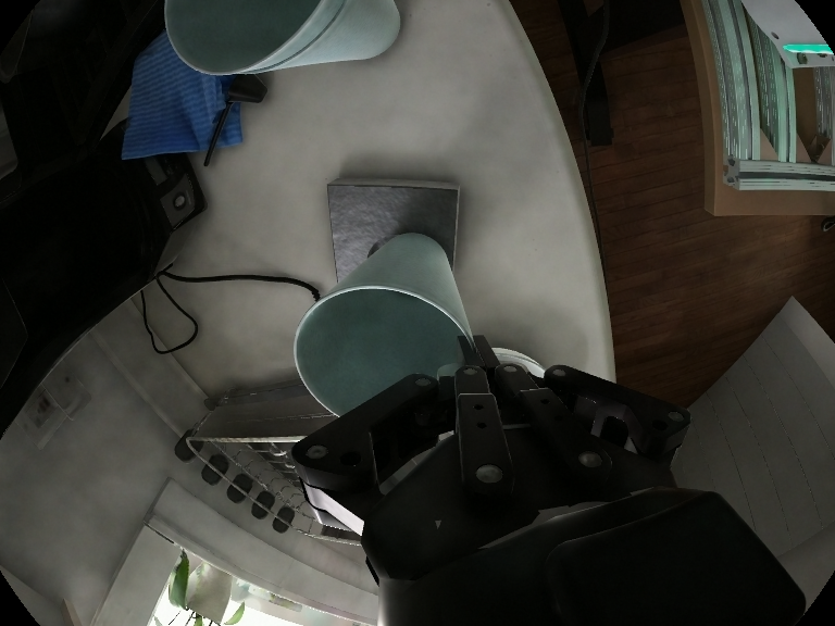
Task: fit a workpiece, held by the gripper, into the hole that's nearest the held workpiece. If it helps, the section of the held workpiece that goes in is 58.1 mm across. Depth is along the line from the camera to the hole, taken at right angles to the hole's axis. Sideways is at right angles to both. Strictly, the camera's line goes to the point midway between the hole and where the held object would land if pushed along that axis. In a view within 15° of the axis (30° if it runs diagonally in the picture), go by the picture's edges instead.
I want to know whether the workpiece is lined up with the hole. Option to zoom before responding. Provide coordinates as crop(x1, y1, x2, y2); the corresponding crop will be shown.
crop(230, 130, 520, 420)
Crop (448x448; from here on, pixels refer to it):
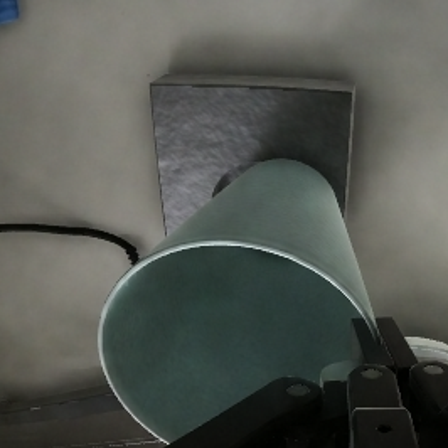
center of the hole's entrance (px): x=264, y=213
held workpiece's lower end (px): x=283, y=210
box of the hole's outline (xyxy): [210, 161, 320, 261]
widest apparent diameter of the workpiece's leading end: 108 px
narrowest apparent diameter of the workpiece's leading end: 99 px
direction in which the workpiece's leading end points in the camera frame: [0.10, -0.50, 0.86]
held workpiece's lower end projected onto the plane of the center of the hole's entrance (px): x=285, y=205
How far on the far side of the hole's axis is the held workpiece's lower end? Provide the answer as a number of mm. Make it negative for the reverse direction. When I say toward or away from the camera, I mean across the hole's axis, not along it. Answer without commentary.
-10
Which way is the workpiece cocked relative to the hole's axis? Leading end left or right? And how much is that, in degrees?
left, 2.8°
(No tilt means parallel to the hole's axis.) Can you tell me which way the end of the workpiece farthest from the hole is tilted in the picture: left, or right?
Right
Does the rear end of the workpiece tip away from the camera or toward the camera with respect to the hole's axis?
toward
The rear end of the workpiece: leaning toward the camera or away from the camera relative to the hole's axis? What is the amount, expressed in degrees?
toward, 7.2°
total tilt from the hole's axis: 7.7°
